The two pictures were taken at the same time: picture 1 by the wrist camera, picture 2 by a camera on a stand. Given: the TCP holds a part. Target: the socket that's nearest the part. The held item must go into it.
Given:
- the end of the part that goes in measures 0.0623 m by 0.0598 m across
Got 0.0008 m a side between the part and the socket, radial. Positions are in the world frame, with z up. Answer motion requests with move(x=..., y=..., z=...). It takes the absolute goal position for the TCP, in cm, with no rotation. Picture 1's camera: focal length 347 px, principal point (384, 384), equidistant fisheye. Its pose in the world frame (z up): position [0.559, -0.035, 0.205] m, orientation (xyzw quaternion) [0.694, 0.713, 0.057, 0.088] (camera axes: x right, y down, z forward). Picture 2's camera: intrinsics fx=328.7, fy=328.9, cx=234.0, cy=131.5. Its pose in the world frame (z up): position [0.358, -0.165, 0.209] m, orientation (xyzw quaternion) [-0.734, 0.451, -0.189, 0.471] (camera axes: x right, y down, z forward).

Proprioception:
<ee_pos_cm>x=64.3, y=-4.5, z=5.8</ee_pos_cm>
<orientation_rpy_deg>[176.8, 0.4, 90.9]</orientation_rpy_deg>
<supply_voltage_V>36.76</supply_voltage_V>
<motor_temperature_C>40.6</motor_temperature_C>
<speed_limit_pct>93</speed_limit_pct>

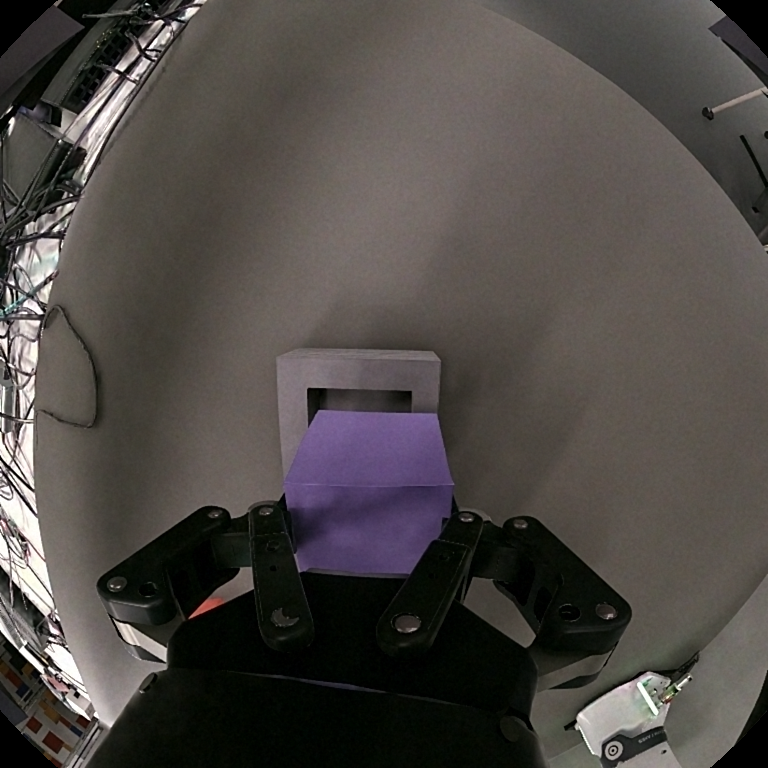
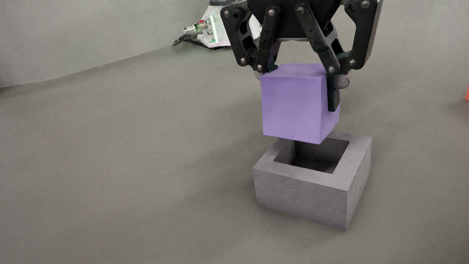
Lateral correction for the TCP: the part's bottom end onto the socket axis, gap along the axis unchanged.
move(x=63.9, y=-5.7, z=5.8)
